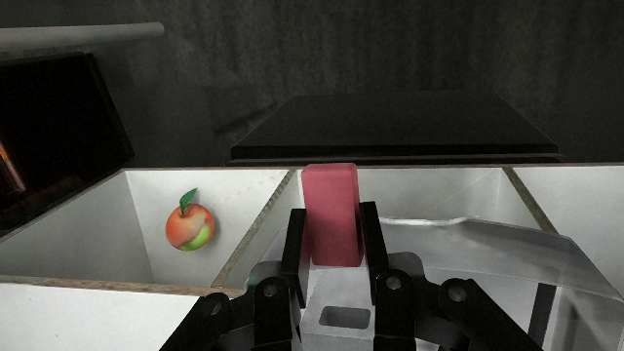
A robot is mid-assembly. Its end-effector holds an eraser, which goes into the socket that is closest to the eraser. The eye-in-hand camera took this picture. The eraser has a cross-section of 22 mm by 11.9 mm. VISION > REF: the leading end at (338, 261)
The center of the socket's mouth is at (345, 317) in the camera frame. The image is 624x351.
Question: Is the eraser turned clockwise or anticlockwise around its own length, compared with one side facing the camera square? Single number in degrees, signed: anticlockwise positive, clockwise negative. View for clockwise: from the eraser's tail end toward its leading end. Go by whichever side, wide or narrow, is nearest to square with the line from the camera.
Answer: -16
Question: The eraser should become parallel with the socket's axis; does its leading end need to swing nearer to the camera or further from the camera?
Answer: further
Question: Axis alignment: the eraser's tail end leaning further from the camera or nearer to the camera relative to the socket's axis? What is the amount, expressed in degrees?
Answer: further, 4 deg
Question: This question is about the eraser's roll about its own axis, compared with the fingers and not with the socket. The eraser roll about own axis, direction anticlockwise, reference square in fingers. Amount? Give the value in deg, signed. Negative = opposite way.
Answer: -12
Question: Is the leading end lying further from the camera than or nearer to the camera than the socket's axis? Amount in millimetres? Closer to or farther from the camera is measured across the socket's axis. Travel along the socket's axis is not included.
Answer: nearer, 6.6 mm
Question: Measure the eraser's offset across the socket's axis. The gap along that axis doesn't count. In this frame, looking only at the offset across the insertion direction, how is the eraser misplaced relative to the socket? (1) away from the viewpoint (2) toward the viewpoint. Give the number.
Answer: 2
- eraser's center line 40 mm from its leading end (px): (329, 175)
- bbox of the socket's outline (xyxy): [317, 305, 371, 329]
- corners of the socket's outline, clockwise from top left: (324, 305), (371, 309), (367, 329), (317, 325)
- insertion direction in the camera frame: [0.11, 0.93, 0.36]
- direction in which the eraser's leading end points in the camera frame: [0.12, 0.95, 0.29]
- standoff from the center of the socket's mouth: 36.5 mm
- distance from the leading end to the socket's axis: 6.6 mm
